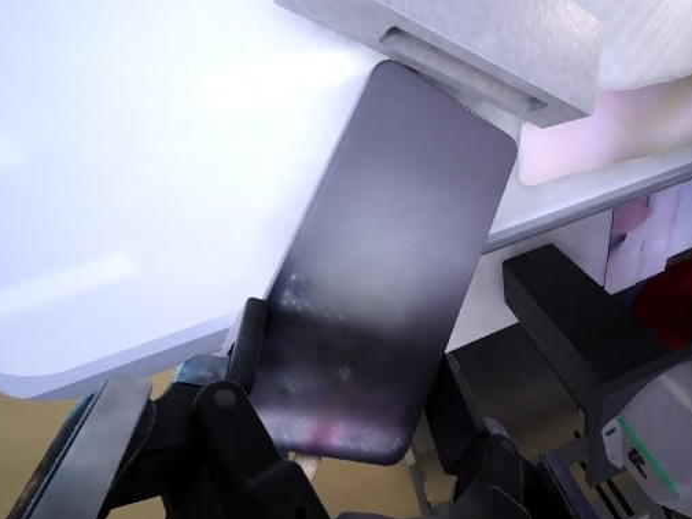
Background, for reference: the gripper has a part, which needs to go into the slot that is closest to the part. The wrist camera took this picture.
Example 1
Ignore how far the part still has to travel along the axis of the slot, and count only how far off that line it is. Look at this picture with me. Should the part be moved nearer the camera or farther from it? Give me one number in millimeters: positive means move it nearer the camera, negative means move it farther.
+14 mm

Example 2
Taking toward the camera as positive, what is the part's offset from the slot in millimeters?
-14 mm

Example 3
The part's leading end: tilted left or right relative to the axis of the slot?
right

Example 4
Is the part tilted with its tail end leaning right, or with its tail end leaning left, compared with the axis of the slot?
left
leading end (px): [452, 103]
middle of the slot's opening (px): [470, 75]
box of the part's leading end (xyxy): [380, 54, 518, 141]
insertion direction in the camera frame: [0.20, -0.96, 0.18]
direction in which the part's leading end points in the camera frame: [0.38, -0.91, 0.17]
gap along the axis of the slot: 7 mm
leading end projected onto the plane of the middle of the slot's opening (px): [455, 89]
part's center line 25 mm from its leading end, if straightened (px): [442, 155]
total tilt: 11 degrees
